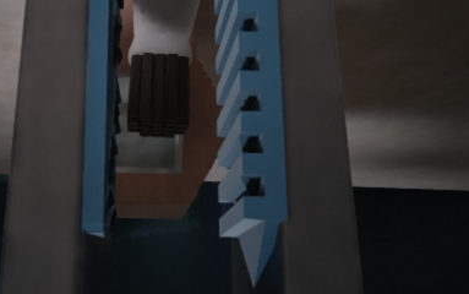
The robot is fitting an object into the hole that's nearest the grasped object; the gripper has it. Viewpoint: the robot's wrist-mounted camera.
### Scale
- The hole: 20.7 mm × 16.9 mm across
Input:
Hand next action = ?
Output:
Shift the object 3.0 mm left and 2.3 mm down in the image. Then slide it straight in.
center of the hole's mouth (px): (143, 121)
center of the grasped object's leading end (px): (157, 100)
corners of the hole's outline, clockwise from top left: (107, 76), (180, 77), (180, 168), (105, 166)
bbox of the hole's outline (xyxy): [105, 76, 180, 168]
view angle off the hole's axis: 10°
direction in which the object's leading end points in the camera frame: [0.01, 0.32, 0.95]

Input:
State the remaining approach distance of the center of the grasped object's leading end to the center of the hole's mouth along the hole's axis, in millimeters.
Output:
Unclear when looking along the axis: probably 5 to 25 mm. A look from the side would help.
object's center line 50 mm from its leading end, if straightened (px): (161, 33)
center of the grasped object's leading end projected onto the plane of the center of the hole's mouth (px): (156, 111)
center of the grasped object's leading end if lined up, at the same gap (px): (143, 110)
